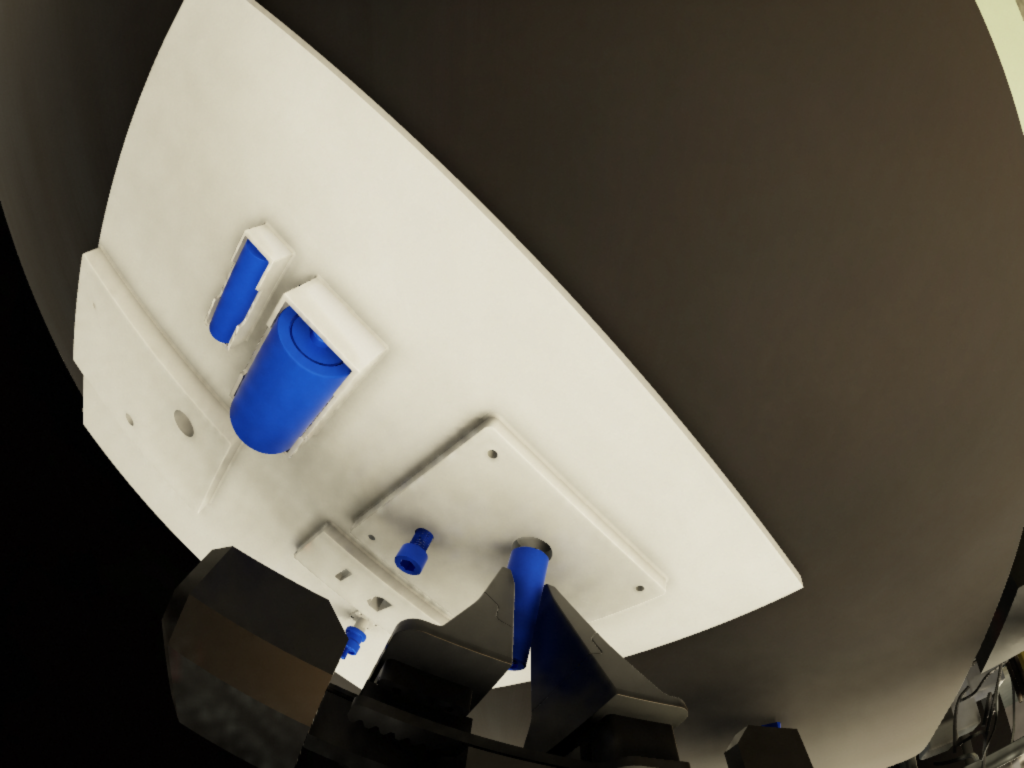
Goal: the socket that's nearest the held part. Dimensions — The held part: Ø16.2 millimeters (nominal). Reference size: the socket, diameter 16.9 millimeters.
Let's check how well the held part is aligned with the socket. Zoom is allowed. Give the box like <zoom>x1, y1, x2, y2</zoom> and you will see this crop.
<zoom>430, 520, 570, 660</zoom>
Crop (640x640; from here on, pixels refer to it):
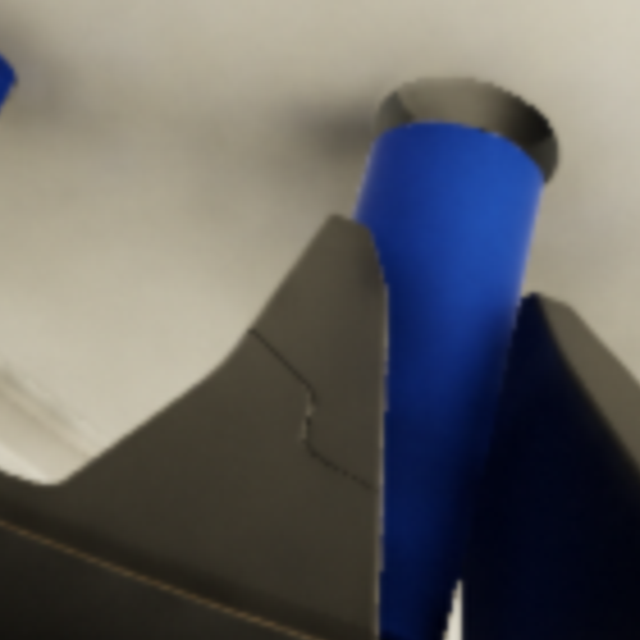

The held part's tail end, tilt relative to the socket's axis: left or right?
Right

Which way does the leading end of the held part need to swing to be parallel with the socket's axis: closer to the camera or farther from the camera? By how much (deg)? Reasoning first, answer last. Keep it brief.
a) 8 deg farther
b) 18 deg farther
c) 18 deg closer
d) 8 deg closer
Leading end at x=456, y=167
30 mm back along its center line: x=386, y=456
If it were straight, that would be at x=375, y=429
The difference has a component of 26.2 px farther from the camera
At about 6.21 px/mm, that's 26.2 / 6.21 = 4.2 mm
Its tail end leans asin(4.2 / 30) = 8° that way, so its leading end points closer to the camera
So: a

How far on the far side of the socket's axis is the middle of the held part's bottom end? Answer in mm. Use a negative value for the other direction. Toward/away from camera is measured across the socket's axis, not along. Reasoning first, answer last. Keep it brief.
Leading end at x=456, y=167, socket at x=465, y=142
Gap along the axis ≈ 3.1 mm
Pushed straight in, it lands at x=463, y=143
Its miss has a component of 1.7 px farther from the camera
Scale that way ≈ 6.92 px/mm
Offset = 1.7 / 6.92 = 0.2 mm
So: 0.2
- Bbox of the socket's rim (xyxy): [375, 78, 558, 202]
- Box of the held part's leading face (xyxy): [370, 118, 543, 214]
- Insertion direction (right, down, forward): [0.25, -0.46, 0.86]
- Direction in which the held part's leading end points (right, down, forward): [0.22, -0.58, 0.78]
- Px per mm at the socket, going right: 10.8
